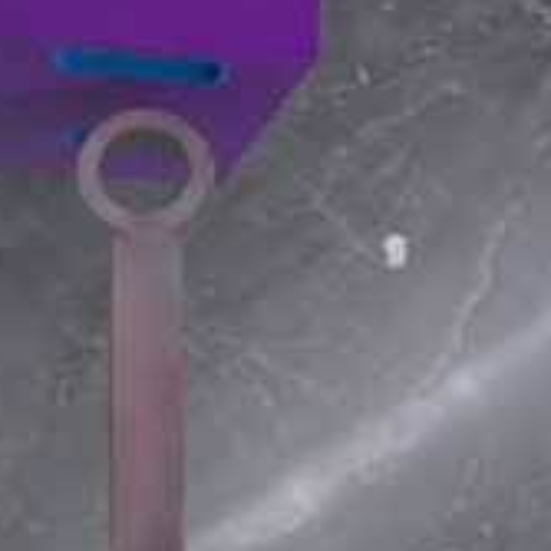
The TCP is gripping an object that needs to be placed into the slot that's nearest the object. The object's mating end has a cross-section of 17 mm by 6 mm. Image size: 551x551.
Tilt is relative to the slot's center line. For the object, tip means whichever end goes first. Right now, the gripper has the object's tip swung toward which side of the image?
Left
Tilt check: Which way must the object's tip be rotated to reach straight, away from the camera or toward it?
The tip must be rotated 11° toward the camera.
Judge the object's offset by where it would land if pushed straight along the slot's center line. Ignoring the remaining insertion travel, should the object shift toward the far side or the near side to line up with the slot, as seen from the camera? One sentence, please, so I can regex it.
It should shift toward the near side.
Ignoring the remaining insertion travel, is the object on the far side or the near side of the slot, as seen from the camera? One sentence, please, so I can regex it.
It is on the far side.
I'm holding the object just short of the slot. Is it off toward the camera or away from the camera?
It's off away from the camera.
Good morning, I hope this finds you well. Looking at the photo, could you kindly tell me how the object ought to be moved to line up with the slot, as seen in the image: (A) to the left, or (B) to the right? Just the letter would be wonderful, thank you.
A
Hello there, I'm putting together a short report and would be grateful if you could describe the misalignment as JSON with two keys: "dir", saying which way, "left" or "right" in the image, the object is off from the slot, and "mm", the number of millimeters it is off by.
{"dir": "right", "mm": 0.8}
